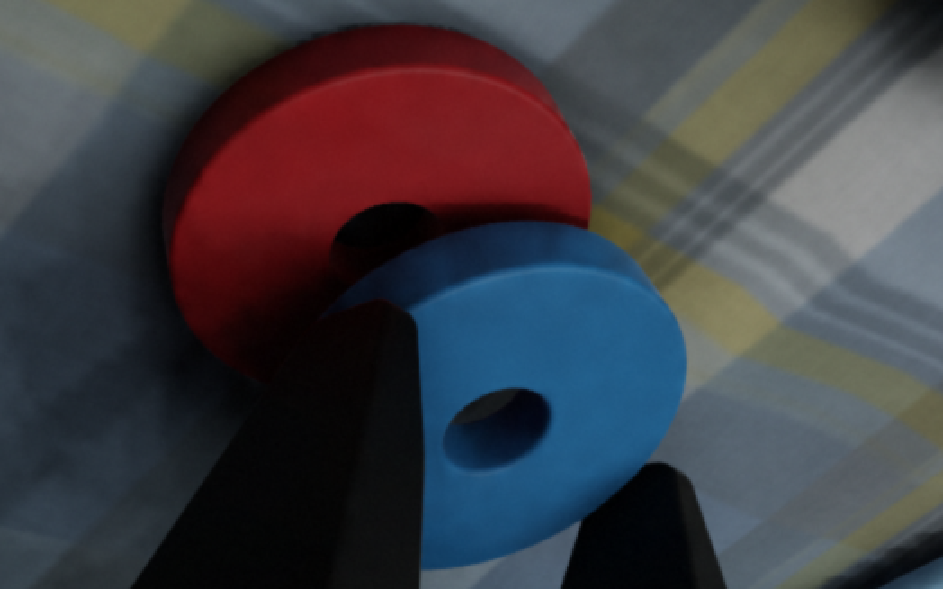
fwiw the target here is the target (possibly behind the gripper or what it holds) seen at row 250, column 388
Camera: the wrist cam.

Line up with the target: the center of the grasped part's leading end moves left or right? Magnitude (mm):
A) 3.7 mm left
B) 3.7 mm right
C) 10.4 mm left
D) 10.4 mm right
A

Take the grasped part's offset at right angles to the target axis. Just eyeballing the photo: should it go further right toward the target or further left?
It should go further left.

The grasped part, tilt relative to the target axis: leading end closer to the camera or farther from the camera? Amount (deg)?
Farther, 1.2 deg

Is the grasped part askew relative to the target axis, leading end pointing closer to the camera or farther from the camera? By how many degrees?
Farther, 1.2 deg

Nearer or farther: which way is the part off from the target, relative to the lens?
Farther

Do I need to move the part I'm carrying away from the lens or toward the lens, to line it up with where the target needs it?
I need to move it toward the lens.

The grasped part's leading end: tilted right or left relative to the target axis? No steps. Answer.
Left

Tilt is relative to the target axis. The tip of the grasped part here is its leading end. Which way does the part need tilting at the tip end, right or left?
Right
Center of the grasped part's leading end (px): (472, 381)
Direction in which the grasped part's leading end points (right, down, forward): [-0.32, -0.61, 0.73]
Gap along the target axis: 5.0 mm
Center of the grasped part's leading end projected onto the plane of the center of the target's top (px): (460, 349)
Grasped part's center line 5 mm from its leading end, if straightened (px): (485, 415)
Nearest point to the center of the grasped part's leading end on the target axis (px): (399, 283)
